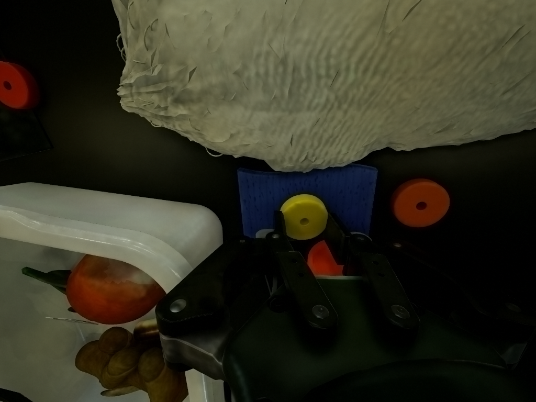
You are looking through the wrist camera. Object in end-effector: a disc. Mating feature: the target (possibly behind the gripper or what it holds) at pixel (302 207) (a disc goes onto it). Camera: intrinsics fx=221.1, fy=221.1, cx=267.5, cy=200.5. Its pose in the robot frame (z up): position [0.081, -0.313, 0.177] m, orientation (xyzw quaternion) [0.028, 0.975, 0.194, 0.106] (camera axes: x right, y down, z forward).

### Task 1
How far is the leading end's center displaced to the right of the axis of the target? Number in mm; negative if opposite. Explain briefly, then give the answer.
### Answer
Leading end at [302, 213], target at [302, 207]
Gap along the axis ≈ 7.3 mm
Pushed straight on, it lands at [302, 209]
Its miss has a component of 0.3 px to the right
Scale that way ≈ 1.25 px/mm
Offset = 0.3 / 1.25 = 0.2 mm
Answer: 0.2

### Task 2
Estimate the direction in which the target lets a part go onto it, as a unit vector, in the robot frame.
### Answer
[0.00, 0.00, -1.00]

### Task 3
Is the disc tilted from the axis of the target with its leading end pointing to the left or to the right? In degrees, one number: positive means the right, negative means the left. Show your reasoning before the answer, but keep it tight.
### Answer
Leading end at [302, 213]
10 mm back along its center line: [304, 221]
If it were straight, that would be at [301, 219]
The difference has a component of 3.1 px to the right
At about 1.37 px/mm, that's 3.1 / 1.37 = 2.3 mm
Its back end leans asin(2.3 / 10) = 13° that way, so its leading end points to the left
Answer: -13

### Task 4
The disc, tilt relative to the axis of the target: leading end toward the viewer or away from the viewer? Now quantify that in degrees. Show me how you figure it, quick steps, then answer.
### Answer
Leading end at [302, 213]
10 mm back along its center line: [304, 221]
If it were straight, that would be at [301, 219]
The difference has a component of 1.5 px away from the viewer
At about 1.19 px/mm, that's 1.5 / 1.19 = 1.3 mm
Its back end leans asin(1.3 / 10) = 7° that way, so its leading end points toward the viewer
Answer: 7° toward

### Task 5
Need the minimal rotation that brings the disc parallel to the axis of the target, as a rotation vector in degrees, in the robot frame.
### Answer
[9, 12, 0]
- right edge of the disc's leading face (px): [325, 213]
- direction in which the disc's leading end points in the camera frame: [-0.02, -0.52, 0.86]
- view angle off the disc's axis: 36°
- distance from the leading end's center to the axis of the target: 1.6 mm
